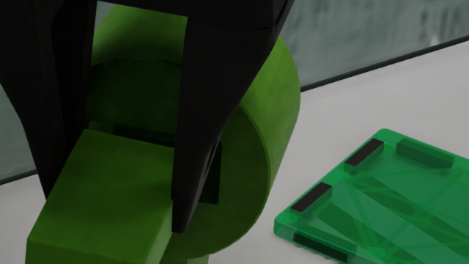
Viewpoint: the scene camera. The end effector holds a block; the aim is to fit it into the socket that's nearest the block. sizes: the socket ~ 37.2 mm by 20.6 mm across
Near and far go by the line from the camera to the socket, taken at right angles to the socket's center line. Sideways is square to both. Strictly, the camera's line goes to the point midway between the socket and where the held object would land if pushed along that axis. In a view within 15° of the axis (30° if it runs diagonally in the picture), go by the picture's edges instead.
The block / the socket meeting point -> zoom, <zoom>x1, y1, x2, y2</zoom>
<zoom>10, 14, 260, 264</zoom>
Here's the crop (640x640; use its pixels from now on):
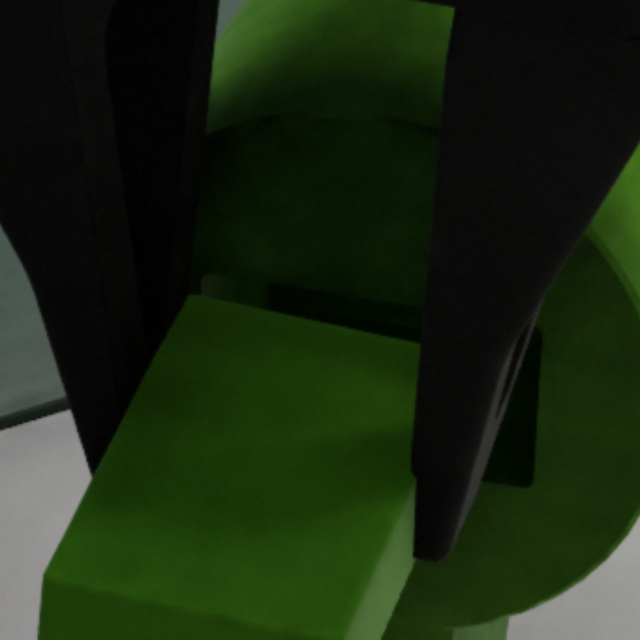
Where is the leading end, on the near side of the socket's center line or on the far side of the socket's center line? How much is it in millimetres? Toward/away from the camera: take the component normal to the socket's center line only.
Near side, 3 mm
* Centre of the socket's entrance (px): (368, 381)
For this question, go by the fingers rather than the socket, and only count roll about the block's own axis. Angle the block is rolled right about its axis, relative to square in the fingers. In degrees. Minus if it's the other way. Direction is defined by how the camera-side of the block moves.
1
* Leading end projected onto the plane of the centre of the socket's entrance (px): (342, 339)
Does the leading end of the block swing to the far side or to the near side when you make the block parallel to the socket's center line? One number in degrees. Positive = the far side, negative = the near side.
-3
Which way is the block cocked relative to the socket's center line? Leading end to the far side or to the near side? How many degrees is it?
Far side, 3°
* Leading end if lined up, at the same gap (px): (347, 423)
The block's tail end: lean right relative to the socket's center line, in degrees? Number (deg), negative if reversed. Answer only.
-1
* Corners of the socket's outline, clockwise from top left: (200, 271), (542, 327), (533, 489), (199, 433)
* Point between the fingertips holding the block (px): (285, 503)
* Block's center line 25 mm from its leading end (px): (255, 498)
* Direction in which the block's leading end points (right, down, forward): [0.22, -0.45, 0.86]
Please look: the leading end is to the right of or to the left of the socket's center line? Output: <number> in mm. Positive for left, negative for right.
4
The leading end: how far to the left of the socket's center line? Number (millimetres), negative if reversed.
4
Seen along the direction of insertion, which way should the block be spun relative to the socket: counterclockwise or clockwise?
It should be spun counterclockwise.
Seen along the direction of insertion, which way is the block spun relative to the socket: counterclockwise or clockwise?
It's spun clockwise.
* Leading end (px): (321, 382)
